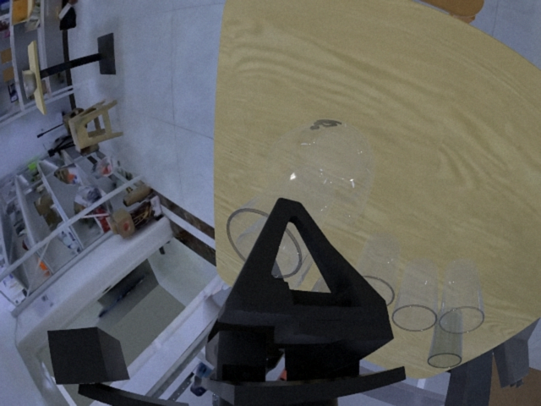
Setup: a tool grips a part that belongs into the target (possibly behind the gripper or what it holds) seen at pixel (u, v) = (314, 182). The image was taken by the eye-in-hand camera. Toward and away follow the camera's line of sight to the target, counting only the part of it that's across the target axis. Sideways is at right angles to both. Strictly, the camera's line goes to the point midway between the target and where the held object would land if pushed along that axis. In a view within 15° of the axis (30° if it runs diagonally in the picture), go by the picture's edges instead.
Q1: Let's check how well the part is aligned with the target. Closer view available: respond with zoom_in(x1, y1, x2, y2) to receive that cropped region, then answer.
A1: zoom_in(230, 80, 410, 260)
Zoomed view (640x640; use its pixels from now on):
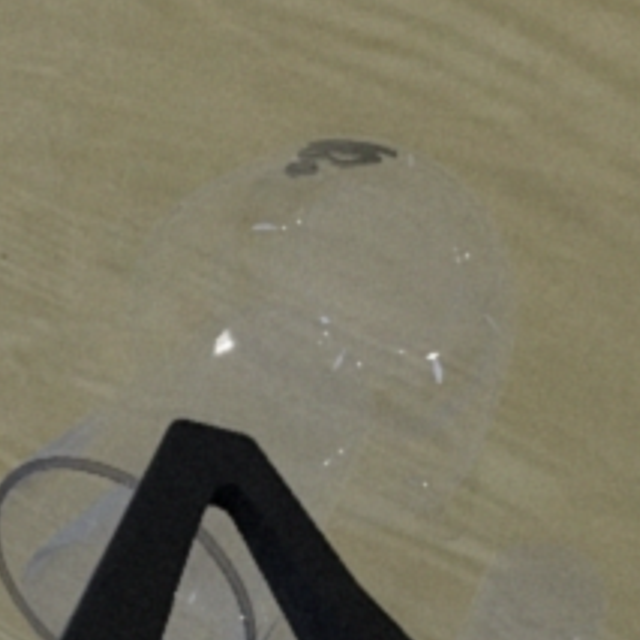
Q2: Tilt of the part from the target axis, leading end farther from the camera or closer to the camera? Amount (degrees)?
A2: farther, 1 degree
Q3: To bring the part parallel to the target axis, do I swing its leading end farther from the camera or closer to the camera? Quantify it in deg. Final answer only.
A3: closer, 1 degree
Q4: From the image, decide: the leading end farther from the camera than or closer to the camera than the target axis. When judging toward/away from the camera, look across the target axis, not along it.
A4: farther
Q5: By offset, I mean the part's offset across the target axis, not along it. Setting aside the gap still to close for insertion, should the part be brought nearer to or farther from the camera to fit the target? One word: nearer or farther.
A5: nearer
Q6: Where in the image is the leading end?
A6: x=282, y=389
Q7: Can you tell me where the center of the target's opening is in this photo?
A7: x=299, y=365
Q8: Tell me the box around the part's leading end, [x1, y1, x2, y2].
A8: [194, 298, 375, 473]
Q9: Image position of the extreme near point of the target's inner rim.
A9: x=412, y=226
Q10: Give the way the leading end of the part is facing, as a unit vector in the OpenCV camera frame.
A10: [0.50, -0.50, 0.71]
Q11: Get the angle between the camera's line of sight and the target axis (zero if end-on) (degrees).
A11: 35 degrees
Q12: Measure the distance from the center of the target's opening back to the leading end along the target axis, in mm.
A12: 2.5 mm
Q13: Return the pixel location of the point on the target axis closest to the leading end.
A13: x=295, y=369
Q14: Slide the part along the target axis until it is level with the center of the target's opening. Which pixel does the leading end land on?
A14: x=286, y=384
